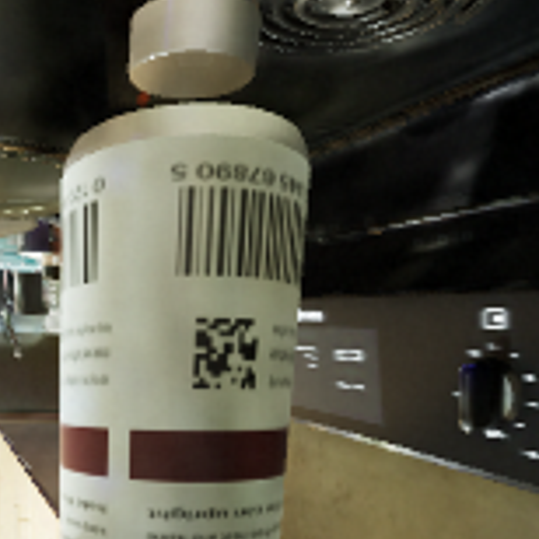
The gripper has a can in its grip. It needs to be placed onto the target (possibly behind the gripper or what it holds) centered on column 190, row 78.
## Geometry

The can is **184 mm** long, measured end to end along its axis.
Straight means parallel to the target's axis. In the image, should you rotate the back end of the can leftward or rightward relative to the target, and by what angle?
Leftward, 2°

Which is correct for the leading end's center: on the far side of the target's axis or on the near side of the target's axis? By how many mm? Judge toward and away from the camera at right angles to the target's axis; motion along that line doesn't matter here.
2.6 mm to the far side

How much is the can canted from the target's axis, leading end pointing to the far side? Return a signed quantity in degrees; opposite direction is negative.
6
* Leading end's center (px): (183, 153)
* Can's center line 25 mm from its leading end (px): (178, 274)
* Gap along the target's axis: 13.2 mm
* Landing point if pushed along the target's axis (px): (188, 83)
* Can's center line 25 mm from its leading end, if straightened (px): (173, 275)
